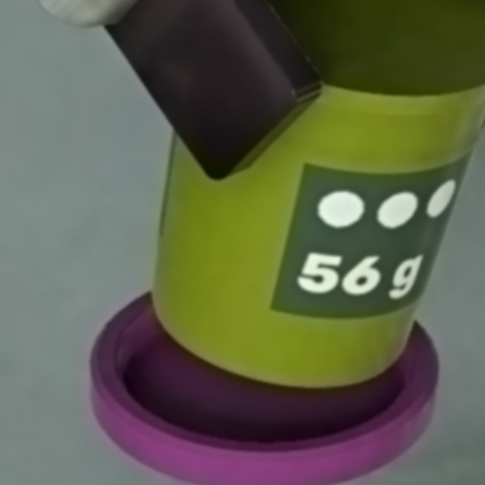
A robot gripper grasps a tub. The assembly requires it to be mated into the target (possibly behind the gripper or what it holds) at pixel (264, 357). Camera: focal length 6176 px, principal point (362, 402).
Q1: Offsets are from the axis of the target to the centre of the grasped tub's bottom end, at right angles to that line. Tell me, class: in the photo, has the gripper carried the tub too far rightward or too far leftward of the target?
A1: It has carried it too far rightward.

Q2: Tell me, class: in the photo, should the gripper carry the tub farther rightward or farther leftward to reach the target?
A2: It should carry it farther leftward.

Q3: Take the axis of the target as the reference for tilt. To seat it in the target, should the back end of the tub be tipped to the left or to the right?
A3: left

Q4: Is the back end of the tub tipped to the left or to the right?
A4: right

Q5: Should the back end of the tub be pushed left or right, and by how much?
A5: Left, 10°

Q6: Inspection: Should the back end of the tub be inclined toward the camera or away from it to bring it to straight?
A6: The back end should be inclined 4° toward the camera.

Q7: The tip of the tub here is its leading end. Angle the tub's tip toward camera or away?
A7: away

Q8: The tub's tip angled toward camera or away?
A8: toward

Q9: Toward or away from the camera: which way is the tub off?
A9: Toward the camera
